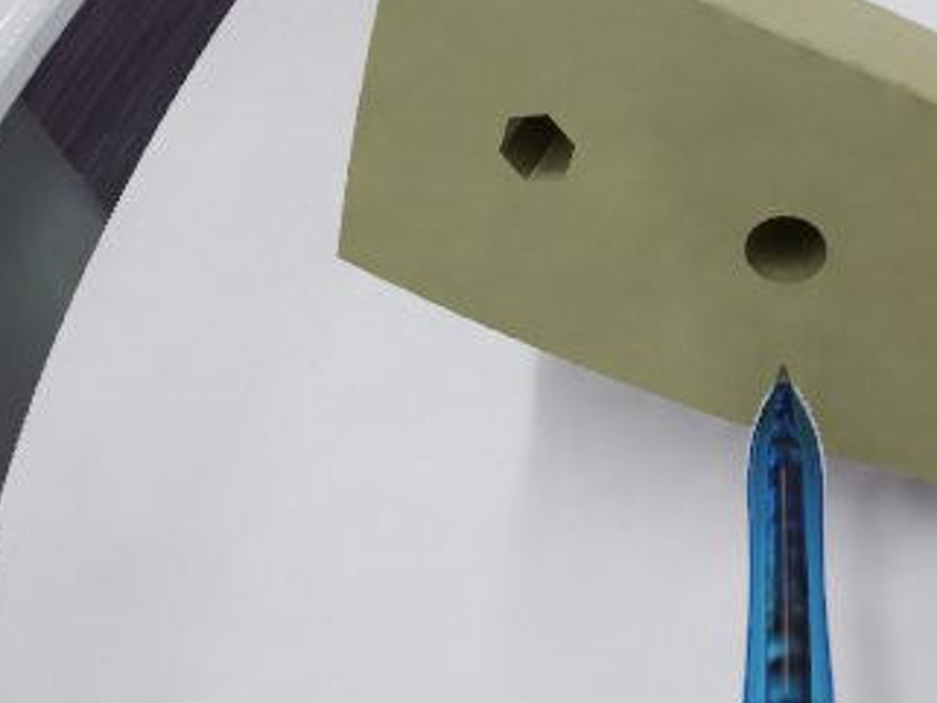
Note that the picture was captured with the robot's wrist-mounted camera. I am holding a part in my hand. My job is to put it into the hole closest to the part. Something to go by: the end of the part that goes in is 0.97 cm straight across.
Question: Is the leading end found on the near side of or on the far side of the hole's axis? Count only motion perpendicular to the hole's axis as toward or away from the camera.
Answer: Far side
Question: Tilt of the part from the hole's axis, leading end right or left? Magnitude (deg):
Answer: Left, 3°
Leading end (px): x=783, y=365
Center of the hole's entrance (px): x=785, y=250
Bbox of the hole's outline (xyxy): [744, 216, 827, 283]
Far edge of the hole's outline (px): x=783, y=283
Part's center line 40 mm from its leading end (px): x=787, y=619
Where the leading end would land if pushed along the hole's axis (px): x=787, y=285
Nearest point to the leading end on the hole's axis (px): x=780, y=329
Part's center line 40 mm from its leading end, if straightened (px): x=765, y=617
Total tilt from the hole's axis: 3°
